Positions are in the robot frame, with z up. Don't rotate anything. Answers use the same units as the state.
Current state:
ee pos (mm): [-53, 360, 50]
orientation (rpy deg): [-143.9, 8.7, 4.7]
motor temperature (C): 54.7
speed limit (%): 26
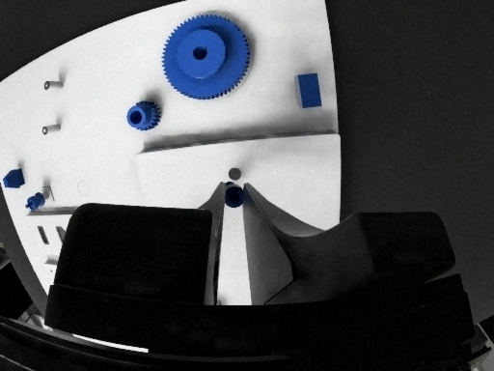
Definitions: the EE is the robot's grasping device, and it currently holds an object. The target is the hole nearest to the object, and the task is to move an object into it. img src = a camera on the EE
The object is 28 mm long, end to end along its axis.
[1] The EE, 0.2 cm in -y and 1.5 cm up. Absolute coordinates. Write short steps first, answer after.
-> Now at [-53, 360, 50]
Move by [0, -2, 15]
x: -53 + 0 = -53
y: 360 - 2 = 358
z: 50 + 15 = 65
So: [-53, 358, 65]
